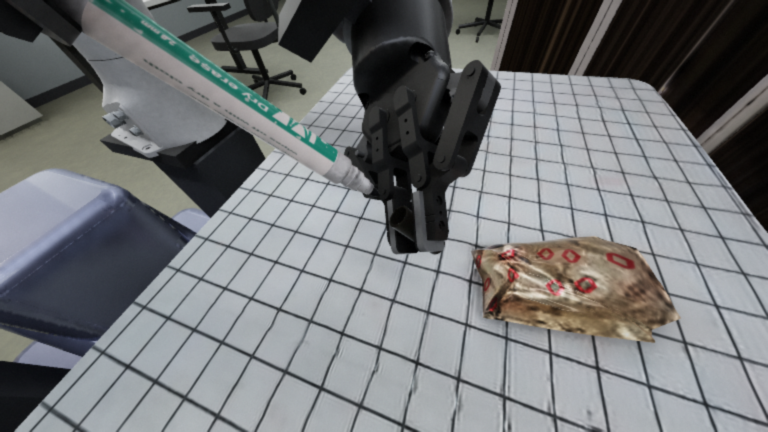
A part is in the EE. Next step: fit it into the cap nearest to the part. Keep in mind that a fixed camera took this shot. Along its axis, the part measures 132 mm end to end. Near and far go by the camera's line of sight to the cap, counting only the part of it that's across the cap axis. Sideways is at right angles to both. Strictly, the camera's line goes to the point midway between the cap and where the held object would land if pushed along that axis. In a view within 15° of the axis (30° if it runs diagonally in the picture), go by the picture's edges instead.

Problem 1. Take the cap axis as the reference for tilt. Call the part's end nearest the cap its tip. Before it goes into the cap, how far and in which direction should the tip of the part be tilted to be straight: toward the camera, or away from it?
3.5° toward the camera
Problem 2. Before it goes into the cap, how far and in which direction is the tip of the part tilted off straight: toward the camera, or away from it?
3.5° away from the camera
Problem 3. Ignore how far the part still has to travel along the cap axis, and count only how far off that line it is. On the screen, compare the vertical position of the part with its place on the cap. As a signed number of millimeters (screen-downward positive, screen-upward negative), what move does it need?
+2.8 mm
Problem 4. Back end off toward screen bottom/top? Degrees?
Toward screen bottom, 4.6°
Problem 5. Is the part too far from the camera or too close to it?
Too far from the camera, by 2.3 mm.
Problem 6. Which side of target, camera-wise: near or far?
Far.
